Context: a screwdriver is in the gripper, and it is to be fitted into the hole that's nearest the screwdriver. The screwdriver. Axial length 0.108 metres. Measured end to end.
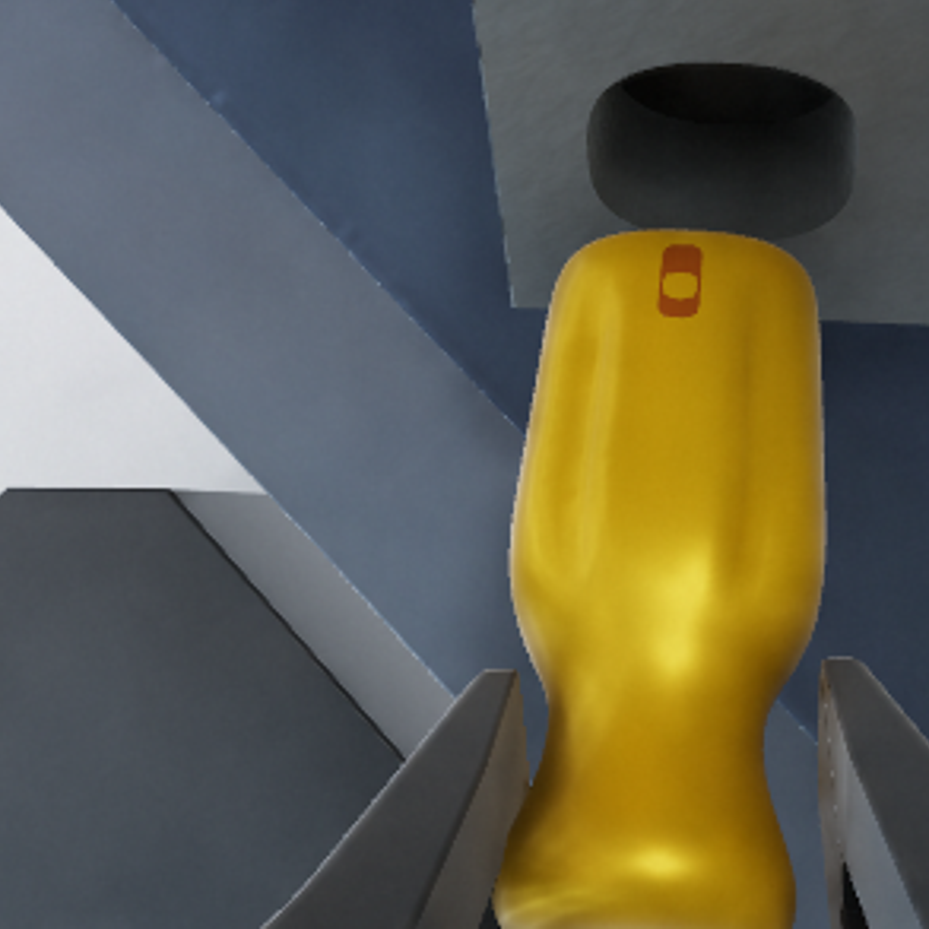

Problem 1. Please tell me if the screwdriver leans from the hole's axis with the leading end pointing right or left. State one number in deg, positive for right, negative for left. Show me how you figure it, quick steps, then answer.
Leading end at (687, 288)
50 mm back along its center line: (652, 775)
If it were straight, that would be at (650, 760)
The difference has a component of 3.4 px right
At about 13.03 px/mm, that's 3.4 / 13.03 = 0.3 mm
Its tail end leans asin(0.3 / 50) = 0° that way
Answer: 0

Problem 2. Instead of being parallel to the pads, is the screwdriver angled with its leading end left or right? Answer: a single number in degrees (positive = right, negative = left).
+4

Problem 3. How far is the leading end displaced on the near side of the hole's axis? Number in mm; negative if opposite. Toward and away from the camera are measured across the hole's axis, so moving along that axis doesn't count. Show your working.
Leading end at (687, 288), hole at (722, 158)
Gap along the axis ≈ 10.2 mm
Pushed straight in, it lands at (692, 221)
Its miss has a component of 65.7 px to the far side
Scale that way ≈ 7.01 px/mm
Offset = 65.7 / 7.01 = 9.4 mm
Answer: -9.4

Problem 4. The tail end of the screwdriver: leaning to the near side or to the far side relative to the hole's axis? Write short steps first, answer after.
Leading end at (687, 288)
50 mm back along its center line: (652, 775)
If it were straight, that would be at (650, 760)
The difference has a component of 16.5 px to the far side
At about 5.74 px/mm, that's 16.5 / 5.74 = 2.9 mm
Its tail end leans asin(2.9 / 50) = 3° that way, so its leading end points to the near side
Answer: Far side

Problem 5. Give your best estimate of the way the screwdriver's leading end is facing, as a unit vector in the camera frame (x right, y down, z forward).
[0.04, -0.73, 0.68]

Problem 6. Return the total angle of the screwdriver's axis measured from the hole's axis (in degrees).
3
